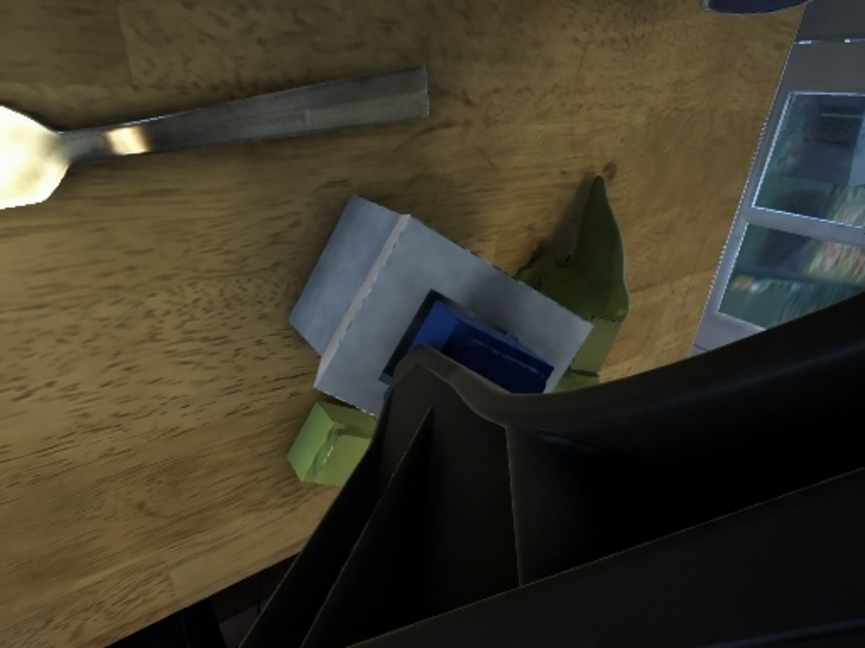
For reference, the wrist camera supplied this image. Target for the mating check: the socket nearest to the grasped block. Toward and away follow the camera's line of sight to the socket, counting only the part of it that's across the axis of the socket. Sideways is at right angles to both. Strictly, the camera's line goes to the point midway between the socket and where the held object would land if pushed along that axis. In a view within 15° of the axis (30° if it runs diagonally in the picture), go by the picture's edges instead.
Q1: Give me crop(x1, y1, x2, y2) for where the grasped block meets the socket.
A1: crop(310, 200, 600, 490)
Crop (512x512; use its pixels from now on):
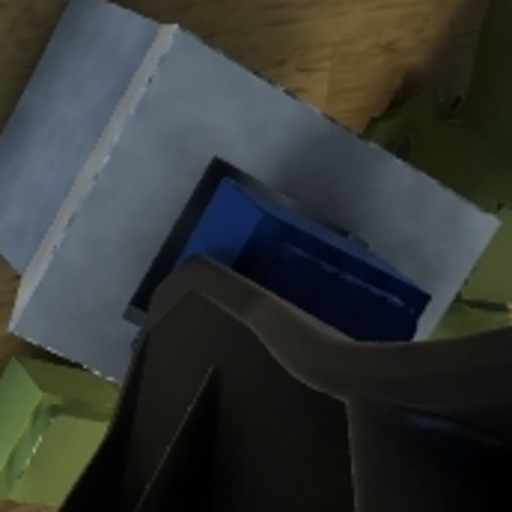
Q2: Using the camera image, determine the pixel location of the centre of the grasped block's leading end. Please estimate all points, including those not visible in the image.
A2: (256, 299)
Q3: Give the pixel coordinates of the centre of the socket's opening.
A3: (246, 280)
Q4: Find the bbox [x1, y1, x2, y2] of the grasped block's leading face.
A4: [129, 175, 377, 409]
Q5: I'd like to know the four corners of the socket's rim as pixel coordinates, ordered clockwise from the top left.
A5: (214, 155), (369, 243), (276, 396), (120, 317)
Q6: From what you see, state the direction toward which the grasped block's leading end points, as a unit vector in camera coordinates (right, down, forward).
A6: [-0.27, -0.30, 0.92]
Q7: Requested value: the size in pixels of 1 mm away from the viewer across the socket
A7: 5.3
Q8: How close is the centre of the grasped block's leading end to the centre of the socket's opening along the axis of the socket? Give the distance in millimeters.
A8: 9 mm
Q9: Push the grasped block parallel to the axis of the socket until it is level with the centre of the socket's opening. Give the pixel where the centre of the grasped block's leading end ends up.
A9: (247, 283)
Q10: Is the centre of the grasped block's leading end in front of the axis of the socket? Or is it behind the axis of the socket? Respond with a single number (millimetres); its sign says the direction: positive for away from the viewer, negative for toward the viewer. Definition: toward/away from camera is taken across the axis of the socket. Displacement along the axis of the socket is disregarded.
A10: +1
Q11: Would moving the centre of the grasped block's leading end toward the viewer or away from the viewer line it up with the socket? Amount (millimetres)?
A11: 1 mm toward
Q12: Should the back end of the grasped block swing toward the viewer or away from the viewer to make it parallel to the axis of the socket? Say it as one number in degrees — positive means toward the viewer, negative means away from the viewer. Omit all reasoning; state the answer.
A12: +8
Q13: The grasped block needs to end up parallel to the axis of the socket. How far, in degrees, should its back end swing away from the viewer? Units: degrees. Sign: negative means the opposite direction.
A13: -8
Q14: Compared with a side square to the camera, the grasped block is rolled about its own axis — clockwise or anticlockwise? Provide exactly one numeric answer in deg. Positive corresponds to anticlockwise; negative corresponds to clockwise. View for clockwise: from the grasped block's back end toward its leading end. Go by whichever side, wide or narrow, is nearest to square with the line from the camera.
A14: +23
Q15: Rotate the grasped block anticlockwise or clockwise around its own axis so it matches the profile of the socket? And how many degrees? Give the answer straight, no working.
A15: 1 deg clockwise
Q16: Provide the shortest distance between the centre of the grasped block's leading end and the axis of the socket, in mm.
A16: 1
